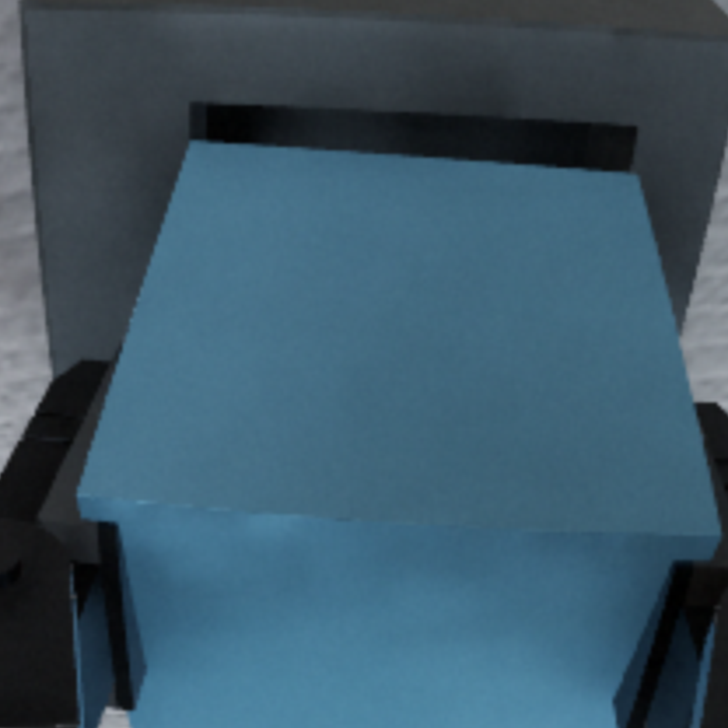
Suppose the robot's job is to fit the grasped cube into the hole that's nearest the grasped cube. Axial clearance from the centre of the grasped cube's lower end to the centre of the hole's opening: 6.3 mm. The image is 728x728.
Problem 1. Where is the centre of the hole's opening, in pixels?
[400, 304]
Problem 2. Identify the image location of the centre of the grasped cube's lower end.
[400, 327]
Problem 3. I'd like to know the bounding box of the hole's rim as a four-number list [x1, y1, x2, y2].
[189, 102, 639, 464]
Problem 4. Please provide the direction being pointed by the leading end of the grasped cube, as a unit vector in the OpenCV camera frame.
[0.08, -0.59, 0.81]
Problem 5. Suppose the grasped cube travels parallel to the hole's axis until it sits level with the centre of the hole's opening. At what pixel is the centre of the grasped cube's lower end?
[397, 299]
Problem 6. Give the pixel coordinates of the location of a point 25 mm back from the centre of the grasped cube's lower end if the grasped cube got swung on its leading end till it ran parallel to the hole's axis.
[414, 464]
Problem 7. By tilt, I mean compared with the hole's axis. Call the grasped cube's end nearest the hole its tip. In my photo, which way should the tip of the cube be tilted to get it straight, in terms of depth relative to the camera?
Away from the camera
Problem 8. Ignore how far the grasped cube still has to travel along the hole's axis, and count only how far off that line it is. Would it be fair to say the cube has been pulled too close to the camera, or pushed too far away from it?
pulled
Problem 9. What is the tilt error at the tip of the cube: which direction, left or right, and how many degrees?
Right, 6°
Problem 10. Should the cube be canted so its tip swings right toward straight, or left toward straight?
Left
